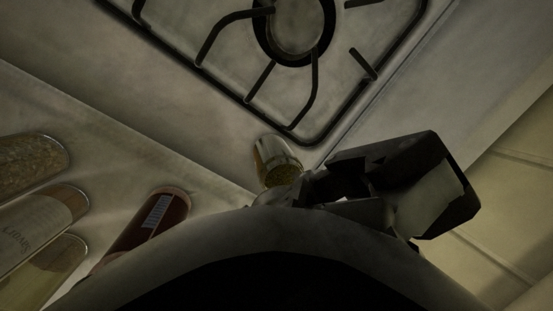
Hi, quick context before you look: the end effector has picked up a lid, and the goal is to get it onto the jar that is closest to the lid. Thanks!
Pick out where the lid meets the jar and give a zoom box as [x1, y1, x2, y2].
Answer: [200, 140, 330, 270]
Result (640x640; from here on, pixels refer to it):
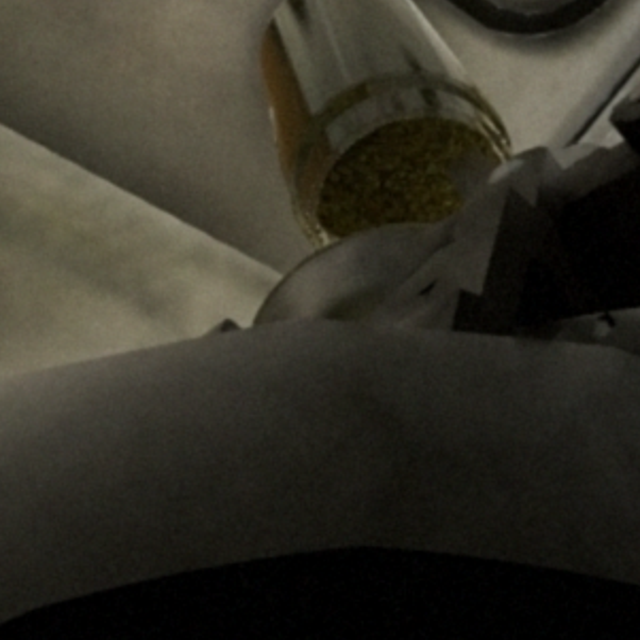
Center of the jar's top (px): (417, 209)

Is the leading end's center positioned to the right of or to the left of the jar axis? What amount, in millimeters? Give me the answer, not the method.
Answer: Left, 11.8 mm

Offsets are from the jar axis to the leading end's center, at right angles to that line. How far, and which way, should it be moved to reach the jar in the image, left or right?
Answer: 11.8 mm right
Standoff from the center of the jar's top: 30.8 mm

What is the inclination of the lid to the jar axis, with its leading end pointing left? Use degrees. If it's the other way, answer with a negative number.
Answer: 0.0
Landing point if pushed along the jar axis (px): (361, 244)

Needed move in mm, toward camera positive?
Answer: 2.8 mm

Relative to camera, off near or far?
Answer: Far
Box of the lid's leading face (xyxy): [244, 220, 537, 466]
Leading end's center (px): (394, 350)
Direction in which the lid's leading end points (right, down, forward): [-0.18, -0.37, 0.91]
